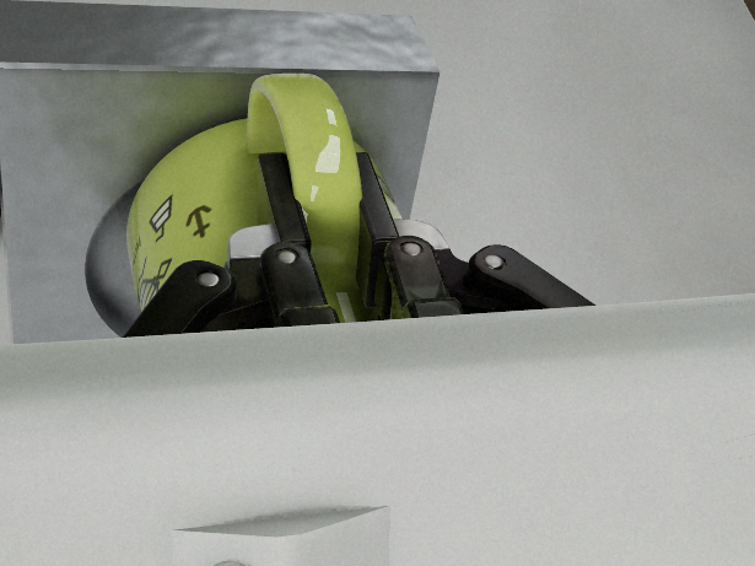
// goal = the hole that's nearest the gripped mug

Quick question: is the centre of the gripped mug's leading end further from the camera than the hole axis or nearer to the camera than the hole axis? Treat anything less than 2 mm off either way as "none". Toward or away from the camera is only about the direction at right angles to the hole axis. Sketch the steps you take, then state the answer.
Leading end at [262, 230], hole at [221, 266]
Gap along the axis ≈ 2.7 mm
Pushed straight in, it lands at [260, 224]
Its miss has a component of 30.8 px nearer to the camera
Scale that way ≈ 2.45 px/mm
Offset = 30.8 / 2.45 = 12.6 mm
So: nearer
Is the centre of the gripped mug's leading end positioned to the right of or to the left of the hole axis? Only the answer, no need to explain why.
right
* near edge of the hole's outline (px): [188, 160]
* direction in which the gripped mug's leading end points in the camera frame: [-0.29, -0.74, 0.61]
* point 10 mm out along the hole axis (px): [226, 287]
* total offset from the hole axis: 20.1 mm
